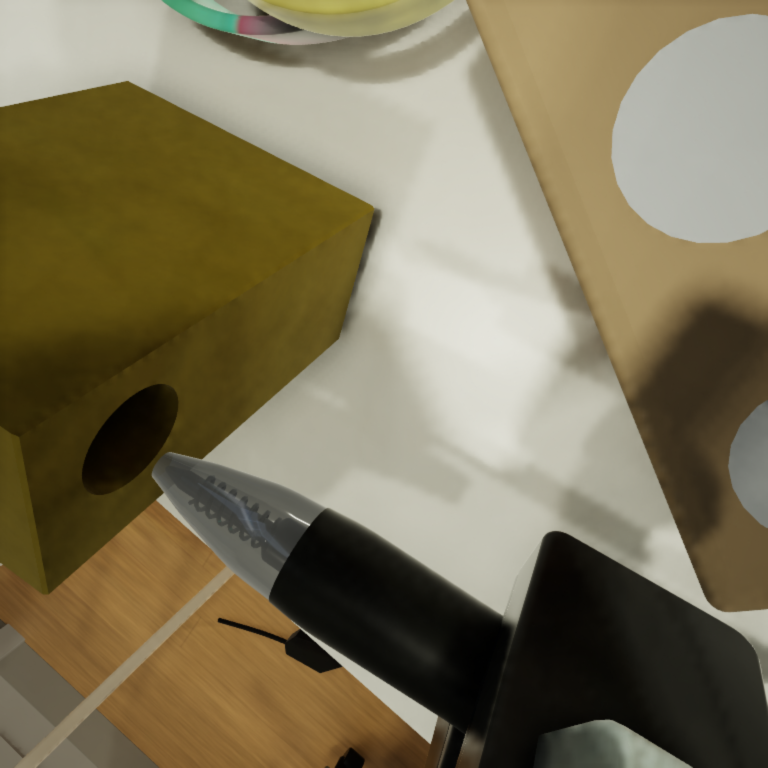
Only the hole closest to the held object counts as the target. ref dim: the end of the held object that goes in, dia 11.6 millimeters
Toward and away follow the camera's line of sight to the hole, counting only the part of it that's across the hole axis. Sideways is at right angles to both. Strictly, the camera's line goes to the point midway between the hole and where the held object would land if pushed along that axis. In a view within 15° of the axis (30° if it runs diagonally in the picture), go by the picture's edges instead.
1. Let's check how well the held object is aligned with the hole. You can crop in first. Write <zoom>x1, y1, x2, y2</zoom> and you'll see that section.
<zoom>30, 270, 480, 720</zoom>
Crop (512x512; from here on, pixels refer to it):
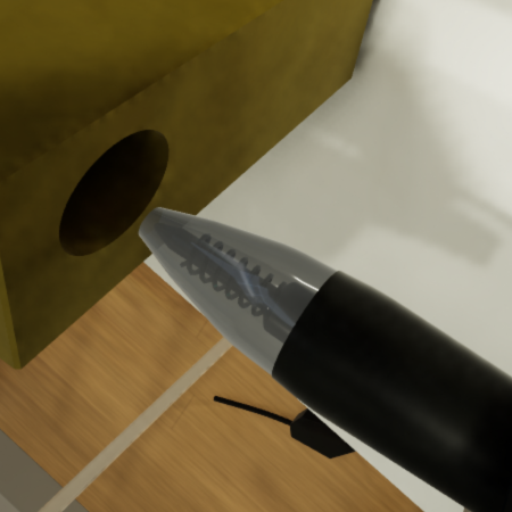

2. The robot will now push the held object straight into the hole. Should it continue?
No. Shift the held object 2.1 mm closer to the camera. Then push it straight in.

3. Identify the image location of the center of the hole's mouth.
(118, 192)

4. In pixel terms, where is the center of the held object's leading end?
(150, 221)

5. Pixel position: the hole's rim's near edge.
(86, 171)

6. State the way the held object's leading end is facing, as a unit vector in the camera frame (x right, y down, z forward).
[-0.85, -0.49, 0.18]

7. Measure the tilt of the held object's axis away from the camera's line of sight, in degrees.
67

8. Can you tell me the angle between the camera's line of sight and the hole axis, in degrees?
63

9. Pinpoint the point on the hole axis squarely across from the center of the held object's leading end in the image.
(146, 211)

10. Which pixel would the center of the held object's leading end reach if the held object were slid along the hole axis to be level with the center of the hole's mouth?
(122, 203)

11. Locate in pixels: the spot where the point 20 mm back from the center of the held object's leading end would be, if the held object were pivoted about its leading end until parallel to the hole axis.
(326, 337)
